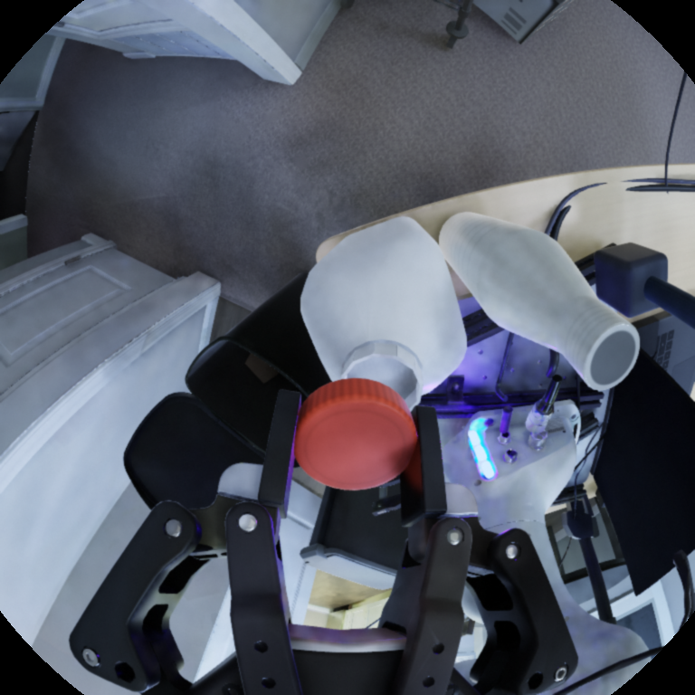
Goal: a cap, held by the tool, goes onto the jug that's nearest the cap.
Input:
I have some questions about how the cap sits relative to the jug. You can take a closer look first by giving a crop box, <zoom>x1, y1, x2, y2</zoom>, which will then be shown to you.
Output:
<zoom>290, 280, 510, 500</zoom>
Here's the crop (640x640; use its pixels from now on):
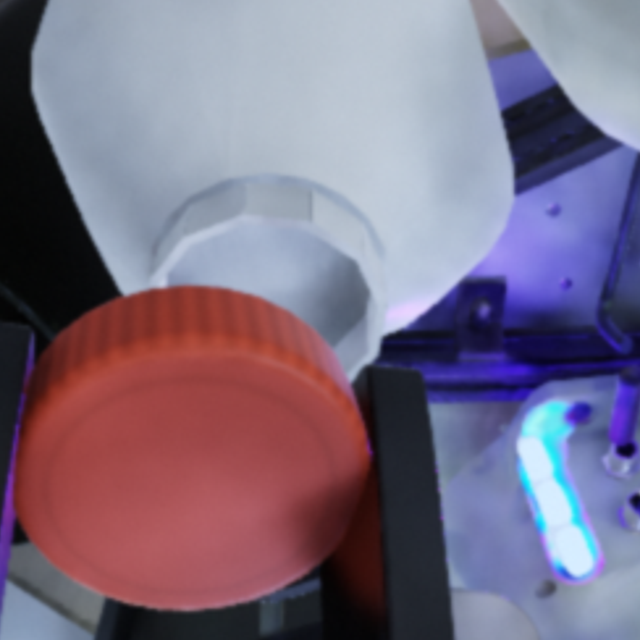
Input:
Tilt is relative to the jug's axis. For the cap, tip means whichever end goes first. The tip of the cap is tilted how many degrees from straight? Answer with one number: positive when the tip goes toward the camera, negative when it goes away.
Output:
-7.3°
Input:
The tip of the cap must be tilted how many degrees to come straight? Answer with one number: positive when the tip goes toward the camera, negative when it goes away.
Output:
+7.3°
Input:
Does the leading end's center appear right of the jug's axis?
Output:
no
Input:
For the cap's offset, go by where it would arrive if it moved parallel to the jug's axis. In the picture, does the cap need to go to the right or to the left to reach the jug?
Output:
It needs to go to the right.
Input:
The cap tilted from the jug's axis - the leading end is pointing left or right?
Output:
left
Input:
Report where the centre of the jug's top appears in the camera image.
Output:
(266, 321)
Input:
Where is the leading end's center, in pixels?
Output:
(186, 426)
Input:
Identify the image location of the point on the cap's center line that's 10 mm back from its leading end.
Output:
(189, 479)
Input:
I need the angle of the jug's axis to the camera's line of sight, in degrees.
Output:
36.5°
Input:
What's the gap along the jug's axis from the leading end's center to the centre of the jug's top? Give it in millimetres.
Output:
23 mm
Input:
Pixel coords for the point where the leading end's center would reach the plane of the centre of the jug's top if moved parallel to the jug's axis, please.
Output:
(207, 315)
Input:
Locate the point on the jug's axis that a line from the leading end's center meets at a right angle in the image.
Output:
(256, 433)
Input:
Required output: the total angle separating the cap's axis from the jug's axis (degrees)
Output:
11.3°
